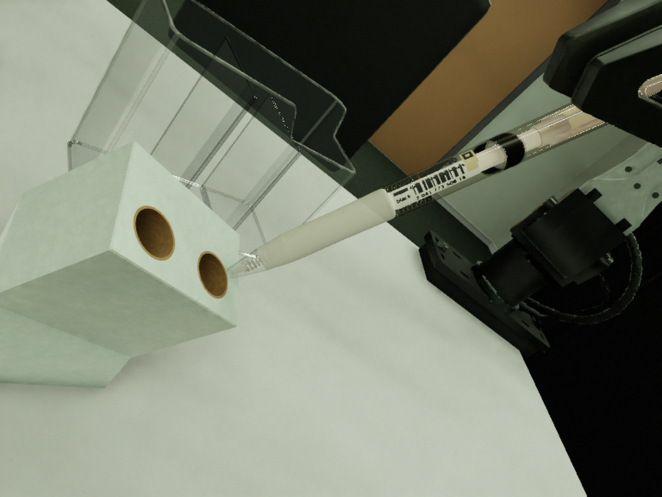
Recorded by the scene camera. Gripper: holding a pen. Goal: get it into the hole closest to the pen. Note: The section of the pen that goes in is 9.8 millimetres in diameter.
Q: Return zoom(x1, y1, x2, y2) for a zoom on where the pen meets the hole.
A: zoom(190, 190, 360, 360)
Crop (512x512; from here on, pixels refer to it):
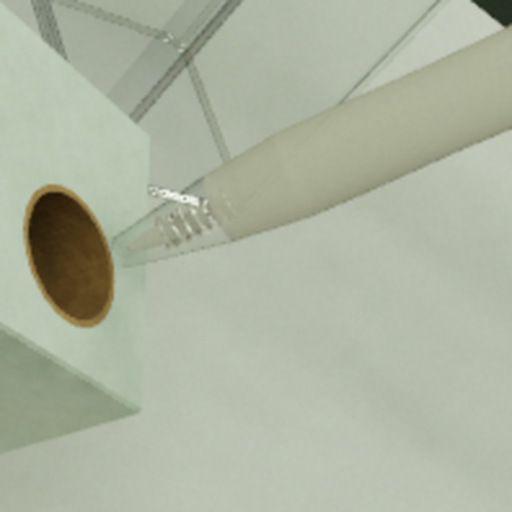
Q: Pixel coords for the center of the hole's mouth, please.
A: (71, 255)
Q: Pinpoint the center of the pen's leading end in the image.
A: (118, 253)
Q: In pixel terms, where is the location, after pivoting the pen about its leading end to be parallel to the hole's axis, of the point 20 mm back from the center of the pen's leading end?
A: (280, 199)
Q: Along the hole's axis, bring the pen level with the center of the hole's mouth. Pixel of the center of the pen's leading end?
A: (96, 261)
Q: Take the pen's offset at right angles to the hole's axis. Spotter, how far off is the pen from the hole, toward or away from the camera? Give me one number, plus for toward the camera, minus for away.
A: -4 mm
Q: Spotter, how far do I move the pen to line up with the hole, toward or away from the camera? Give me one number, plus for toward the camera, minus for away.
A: +4 mm
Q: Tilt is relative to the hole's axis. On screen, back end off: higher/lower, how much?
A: Higher, 5°
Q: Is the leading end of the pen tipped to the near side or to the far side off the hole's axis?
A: Near side
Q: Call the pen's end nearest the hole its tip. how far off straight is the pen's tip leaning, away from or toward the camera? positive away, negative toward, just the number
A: -14°
